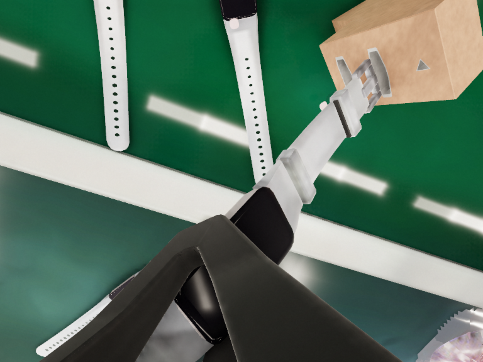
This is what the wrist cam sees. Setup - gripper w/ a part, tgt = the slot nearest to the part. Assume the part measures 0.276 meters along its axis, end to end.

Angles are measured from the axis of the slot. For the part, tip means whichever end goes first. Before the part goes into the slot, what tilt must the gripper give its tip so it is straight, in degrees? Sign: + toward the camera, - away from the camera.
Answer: +13.4°

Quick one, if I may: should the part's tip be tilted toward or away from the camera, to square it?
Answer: Toward
